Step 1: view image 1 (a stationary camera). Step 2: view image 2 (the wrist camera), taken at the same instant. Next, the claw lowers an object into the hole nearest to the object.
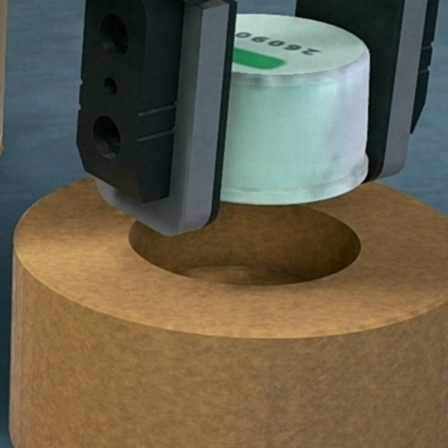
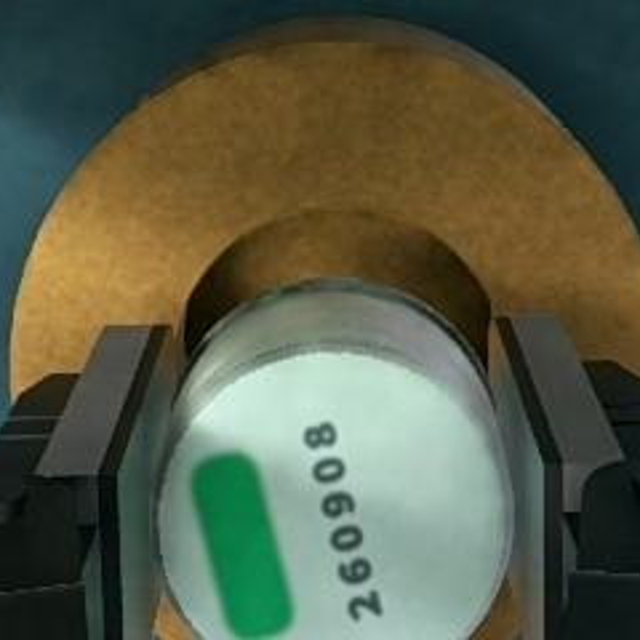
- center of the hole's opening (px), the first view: (244, 239)
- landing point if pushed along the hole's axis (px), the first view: (254, 246)
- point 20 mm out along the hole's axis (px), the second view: (337, 438)
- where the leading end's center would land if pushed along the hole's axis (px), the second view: (334, 395)
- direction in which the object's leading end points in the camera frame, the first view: [-0.05, 0.94, 0.33]
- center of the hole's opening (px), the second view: (338, 370)
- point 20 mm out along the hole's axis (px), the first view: (251, 120)
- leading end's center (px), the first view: (258, 167)
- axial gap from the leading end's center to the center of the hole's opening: 13 mm
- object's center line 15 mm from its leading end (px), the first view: (263, 75)
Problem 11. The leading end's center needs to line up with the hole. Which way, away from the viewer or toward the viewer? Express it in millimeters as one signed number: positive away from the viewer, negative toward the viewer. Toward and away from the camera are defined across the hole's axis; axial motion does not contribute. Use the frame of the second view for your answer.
-3
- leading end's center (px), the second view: (333, 440)
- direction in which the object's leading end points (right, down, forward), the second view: [-0.01, -0.04, 1.00]
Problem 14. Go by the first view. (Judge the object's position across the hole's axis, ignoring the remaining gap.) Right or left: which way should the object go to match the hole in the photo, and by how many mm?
Left, 2 mm
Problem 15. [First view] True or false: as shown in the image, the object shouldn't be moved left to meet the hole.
False
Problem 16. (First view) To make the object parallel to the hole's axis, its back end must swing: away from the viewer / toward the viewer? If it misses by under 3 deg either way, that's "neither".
neither
